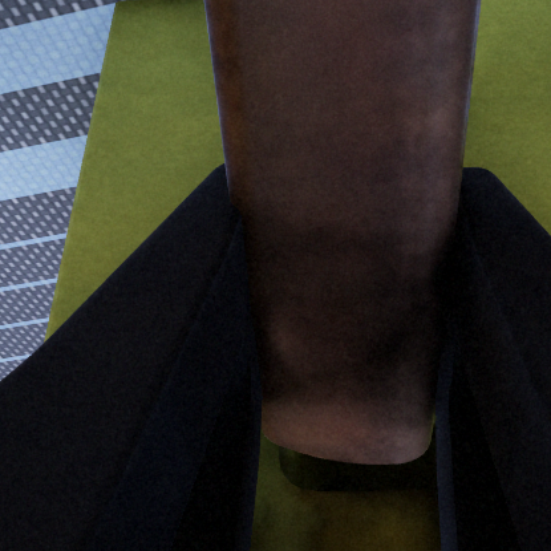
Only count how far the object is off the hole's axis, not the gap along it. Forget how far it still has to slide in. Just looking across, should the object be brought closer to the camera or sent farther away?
farther away

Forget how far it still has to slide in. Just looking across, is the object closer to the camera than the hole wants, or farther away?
closer

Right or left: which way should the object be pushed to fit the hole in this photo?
It should be pushed to the right.

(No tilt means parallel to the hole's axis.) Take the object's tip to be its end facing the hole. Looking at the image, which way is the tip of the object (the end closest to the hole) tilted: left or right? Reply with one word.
left

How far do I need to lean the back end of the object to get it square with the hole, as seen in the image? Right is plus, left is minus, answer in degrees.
-5°

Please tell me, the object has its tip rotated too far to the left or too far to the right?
Too far to the left.

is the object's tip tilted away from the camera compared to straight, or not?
no

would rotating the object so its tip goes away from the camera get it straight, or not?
yes

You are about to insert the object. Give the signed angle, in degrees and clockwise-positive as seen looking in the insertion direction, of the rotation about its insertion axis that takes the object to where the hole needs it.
-11°

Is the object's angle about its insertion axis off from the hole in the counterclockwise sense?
No.
